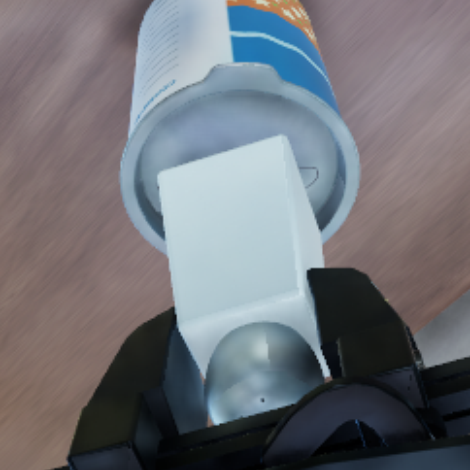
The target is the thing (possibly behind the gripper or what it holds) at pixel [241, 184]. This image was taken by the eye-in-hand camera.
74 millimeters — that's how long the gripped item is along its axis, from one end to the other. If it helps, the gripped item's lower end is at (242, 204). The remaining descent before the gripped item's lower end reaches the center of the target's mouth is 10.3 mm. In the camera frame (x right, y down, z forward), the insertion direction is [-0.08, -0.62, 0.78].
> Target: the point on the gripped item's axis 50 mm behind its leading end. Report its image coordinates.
(258, 337)

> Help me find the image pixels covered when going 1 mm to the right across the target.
3.6

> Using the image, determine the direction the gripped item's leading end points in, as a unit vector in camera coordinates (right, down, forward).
[-0.10, -0.62, 0.78]

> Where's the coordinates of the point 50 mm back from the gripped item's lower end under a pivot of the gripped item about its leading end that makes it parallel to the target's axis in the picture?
(253, 337)

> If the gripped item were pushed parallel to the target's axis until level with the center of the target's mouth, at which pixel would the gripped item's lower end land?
(240, 182)

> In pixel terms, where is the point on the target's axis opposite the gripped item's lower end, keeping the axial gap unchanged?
(243, 206)

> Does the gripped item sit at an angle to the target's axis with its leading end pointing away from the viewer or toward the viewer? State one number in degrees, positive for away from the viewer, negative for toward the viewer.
0

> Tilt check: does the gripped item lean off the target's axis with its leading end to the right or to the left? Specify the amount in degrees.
Left, 1°

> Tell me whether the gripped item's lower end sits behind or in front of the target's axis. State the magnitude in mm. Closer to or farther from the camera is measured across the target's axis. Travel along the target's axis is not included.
In front, 0.6 mm

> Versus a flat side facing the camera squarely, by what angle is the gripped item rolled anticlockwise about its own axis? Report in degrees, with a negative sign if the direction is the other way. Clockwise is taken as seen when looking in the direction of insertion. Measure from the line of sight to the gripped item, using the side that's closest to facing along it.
12
